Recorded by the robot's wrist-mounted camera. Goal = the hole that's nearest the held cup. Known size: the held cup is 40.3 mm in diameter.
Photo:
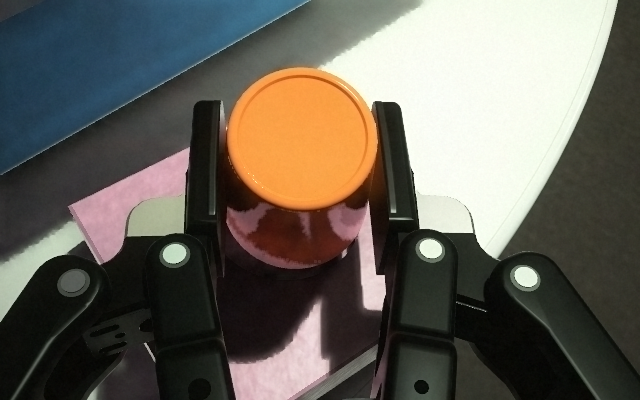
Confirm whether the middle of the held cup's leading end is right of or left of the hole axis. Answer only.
Right

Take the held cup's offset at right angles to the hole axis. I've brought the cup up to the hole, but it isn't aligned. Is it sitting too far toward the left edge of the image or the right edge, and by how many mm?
The right edge, 2 mm

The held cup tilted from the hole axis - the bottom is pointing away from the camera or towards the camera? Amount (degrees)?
Away, 16°
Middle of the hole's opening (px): [285, 208]
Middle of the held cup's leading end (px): [295, 196]
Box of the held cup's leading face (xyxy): [221, 127, 367, 269]
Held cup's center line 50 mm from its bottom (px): [302, 141]
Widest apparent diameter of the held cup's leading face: 145 px
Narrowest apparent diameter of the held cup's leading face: 140 px
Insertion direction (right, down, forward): [-0.09, 0.49, 0.87]
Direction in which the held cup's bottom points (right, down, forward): [-0.07, 0.22, 0.97]
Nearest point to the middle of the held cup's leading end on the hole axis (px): [286, 195]
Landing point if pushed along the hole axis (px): [293, 209]
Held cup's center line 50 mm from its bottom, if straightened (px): [307, 81]
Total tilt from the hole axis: 16°
